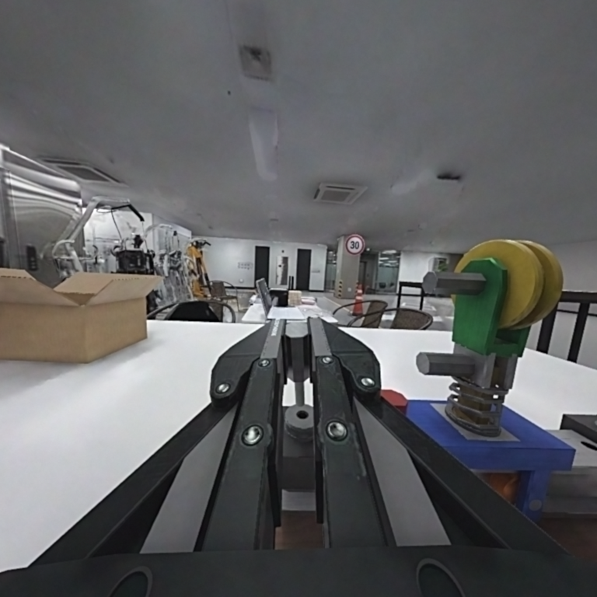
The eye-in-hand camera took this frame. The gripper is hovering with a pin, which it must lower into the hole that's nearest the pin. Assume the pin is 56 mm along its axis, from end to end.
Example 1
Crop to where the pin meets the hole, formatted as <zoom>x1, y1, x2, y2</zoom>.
<zoom>230, 360, 350, 480</zoom>
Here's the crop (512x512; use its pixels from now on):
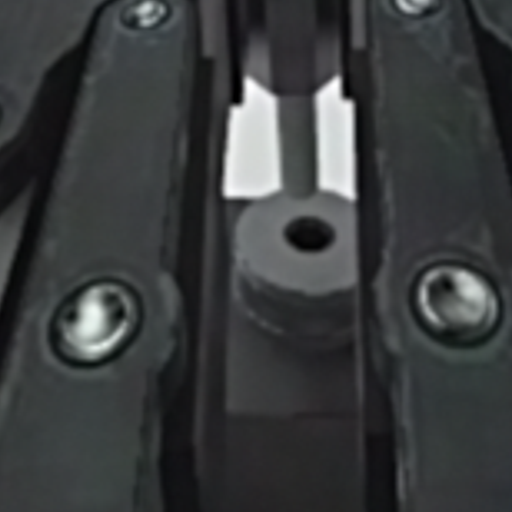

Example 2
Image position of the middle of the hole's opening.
(309, 234)

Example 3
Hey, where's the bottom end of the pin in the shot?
(300, 185)

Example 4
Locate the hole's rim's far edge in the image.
(310, 218)

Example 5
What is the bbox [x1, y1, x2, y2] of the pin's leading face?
[279, 167, 320, 204]

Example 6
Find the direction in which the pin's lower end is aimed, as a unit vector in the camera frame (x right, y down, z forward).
[0.04, 0.91, 0.42]

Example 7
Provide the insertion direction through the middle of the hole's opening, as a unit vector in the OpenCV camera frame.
[-0.05, 0.99, 0.12]

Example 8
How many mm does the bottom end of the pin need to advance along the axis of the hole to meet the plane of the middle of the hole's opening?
14.8 mm

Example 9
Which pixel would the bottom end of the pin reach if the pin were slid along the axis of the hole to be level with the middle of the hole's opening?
(295, 277)

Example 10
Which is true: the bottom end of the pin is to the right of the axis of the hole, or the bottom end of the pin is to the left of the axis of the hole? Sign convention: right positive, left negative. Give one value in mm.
-1.9

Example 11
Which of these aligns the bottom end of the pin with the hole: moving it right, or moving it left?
right

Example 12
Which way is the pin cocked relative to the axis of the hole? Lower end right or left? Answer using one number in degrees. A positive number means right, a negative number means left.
3.9

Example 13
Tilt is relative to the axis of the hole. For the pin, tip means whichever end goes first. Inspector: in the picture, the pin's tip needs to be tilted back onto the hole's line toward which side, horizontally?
Left

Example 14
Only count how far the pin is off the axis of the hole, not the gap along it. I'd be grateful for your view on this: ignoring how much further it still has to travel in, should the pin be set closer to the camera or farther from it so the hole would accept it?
farther

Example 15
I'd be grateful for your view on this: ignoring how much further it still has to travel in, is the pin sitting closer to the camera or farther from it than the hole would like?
closer

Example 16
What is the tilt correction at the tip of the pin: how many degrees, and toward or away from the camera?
18.3° toward the camera
